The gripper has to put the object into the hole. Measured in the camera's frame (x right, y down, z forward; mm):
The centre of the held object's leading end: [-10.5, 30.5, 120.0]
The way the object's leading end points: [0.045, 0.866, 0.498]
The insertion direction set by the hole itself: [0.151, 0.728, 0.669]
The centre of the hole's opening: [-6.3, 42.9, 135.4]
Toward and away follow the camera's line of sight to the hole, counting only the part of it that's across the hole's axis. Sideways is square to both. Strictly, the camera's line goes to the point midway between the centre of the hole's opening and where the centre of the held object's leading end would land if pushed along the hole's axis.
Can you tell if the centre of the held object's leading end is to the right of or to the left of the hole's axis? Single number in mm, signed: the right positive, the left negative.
-2.2
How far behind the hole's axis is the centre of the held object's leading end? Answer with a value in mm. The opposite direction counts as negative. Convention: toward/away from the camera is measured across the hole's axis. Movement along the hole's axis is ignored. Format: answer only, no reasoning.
-2.4
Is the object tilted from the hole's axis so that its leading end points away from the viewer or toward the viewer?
toward
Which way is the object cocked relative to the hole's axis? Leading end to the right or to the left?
left
